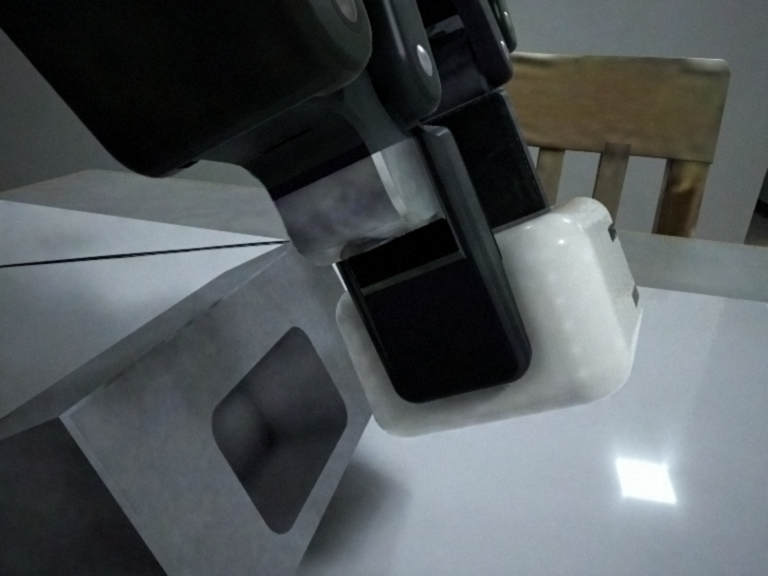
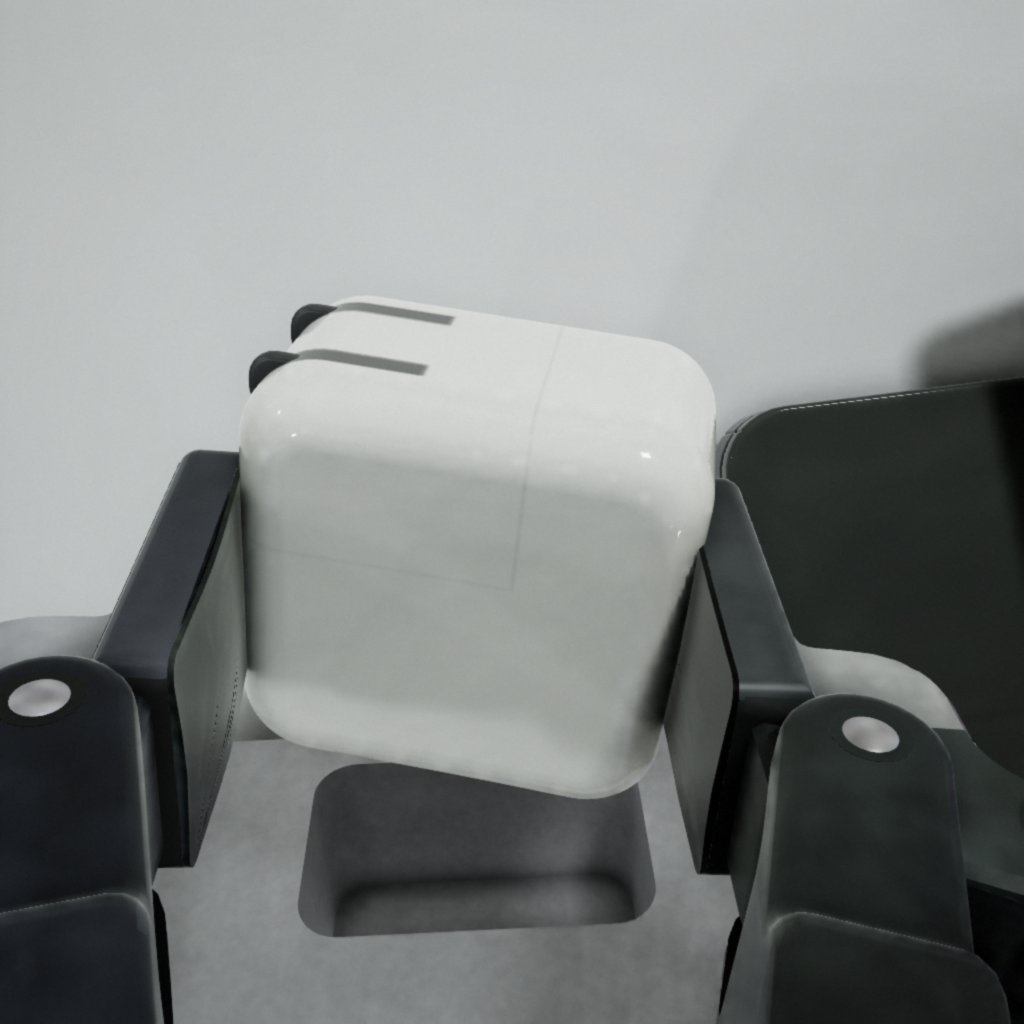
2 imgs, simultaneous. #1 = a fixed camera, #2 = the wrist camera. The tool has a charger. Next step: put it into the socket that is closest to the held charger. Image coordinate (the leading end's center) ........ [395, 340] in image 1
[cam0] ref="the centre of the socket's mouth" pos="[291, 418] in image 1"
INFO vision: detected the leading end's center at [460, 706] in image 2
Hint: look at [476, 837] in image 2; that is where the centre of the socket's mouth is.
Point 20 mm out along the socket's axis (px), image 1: [364, 394]
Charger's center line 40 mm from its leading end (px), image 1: [588, 283]
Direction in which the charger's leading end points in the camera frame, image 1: [-0.82, 0.29, 0.49]
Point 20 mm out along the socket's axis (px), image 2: [469, 730]
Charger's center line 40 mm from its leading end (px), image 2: [492, 402]
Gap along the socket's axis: 32.2 mm
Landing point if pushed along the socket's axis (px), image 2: [474, 890]
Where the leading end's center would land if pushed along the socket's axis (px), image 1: [272, 384]

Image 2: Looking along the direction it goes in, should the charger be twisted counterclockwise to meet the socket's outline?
Yes.

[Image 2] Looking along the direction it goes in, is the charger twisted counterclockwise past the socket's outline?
No.

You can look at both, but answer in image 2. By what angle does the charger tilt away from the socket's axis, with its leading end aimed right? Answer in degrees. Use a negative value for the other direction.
-8

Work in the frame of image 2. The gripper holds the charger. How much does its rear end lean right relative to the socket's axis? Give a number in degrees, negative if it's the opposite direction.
8

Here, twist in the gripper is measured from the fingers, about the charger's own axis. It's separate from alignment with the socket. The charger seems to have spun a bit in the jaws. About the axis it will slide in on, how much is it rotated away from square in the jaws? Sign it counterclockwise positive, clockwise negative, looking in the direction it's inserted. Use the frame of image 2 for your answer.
-10°

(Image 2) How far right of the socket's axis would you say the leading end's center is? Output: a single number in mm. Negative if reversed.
-0.8

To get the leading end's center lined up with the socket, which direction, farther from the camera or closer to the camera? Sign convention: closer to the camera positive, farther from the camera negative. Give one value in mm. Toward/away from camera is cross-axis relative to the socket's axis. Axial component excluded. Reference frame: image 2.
-9.1
